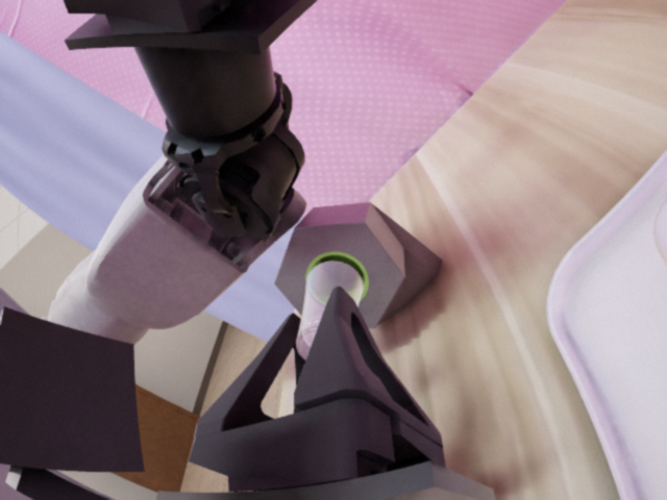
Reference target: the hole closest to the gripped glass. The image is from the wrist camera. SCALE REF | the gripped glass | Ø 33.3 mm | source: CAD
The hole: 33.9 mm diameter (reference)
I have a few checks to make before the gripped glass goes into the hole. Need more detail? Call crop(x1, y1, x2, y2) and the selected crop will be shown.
crop(280, 220, 390, 330)
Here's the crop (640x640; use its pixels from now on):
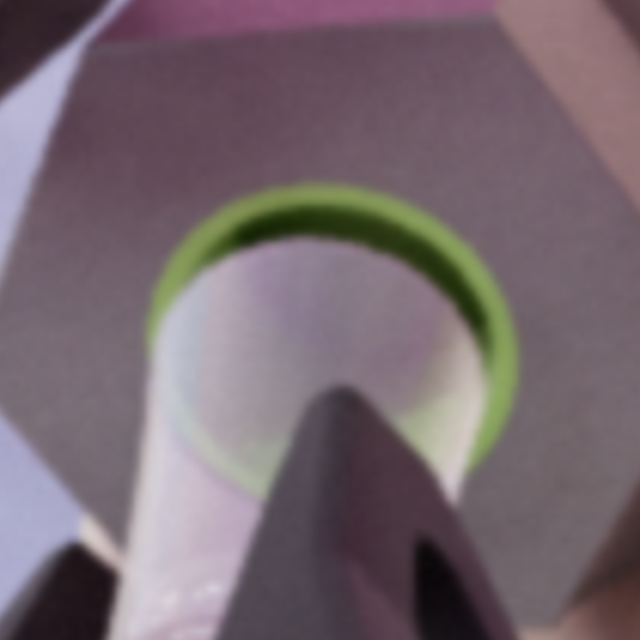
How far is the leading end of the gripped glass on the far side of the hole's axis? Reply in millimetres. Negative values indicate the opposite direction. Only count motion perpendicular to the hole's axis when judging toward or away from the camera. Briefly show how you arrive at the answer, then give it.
Leading end at (316, 385), hole at (330, 356)
Gap along the axis ≈ 7.5 mm
Pushed straight in, it lands at (329, 352)
Its miss has a component of 3.9 px closer to the camera
Scale that way ≈ 8.51 px/mm
Offset = 3.9 / 8.51 = 0.5 mm
Answer: -0.5
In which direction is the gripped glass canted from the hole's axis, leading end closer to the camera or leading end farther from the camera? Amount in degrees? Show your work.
If it were straight, the gripped glass would be seen about 29° from end-on
It's seen about 32° from end-on
Its tail end leans 32 - 29 = 3° farther from the camera, so its leading end points closer to the camera
Answer: Closer, 3 degrees
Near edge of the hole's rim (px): (381, 216)
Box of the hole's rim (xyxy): [169, 205, 493, 497]
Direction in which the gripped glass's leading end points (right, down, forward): [0.11, -0.43, 0.90]
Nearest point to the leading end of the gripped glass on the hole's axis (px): (317, 390)
